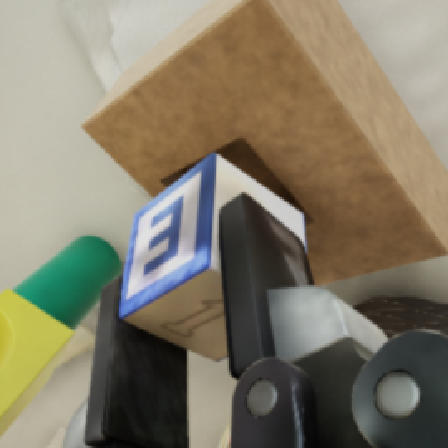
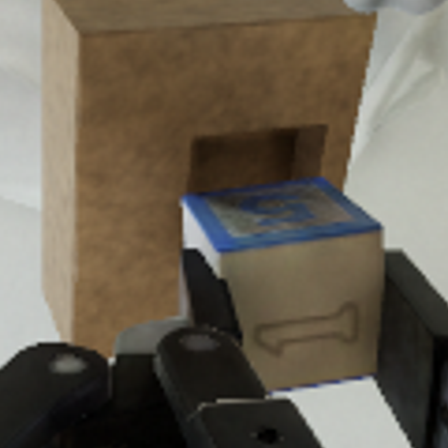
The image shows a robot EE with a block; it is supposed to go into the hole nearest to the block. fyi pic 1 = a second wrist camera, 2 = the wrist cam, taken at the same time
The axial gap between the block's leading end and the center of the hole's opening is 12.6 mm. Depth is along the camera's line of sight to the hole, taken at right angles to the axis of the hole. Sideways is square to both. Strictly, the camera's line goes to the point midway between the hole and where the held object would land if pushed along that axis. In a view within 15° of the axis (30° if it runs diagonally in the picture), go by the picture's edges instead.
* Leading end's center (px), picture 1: (218, 213)
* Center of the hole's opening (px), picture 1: (235, 200)
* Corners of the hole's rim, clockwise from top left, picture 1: (159, 180), (242, 136), (315, 222), (229, 251)
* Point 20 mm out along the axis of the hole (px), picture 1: (211, 255)
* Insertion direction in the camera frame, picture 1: [0.32, -0.73, 0.61]
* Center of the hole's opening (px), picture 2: (253, 195)
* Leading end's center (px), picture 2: (255, 253)
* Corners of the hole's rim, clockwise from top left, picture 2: (192, 137), (328, 123), (306, 246), (180, 264)
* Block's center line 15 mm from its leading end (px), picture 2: (278, 281)
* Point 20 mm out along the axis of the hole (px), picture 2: (294, 245)
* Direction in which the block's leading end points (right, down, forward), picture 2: [-0.14, -0.29, 0.95]
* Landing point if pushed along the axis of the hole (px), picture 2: (231, 221)
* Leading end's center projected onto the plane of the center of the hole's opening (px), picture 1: (232, 180)
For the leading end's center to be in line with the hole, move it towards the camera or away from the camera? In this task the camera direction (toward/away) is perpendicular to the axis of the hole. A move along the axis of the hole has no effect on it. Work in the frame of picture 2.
Towards
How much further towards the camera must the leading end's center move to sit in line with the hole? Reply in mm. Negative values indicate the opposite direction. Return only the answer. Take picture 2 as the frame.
2
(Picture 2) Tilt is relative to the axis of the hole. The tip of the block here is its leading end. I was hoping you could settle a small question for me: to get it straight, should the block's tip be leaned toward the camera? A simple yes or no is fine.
Yes
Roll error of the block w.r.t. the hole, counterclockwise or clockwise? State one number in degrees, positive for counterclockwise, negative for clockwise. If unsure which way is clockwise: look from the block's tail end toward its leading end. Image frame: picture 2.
5
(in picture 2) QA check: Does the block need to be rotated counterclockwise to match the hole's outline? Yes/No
No
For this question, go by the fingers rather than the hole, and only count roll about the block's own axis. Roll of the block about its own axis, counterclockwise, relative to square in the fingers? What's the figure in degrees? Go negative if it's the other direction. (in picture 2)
6
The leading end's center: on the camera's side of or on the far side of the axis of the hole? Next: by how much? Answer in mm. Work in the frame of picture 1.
7 mm to the camera's side
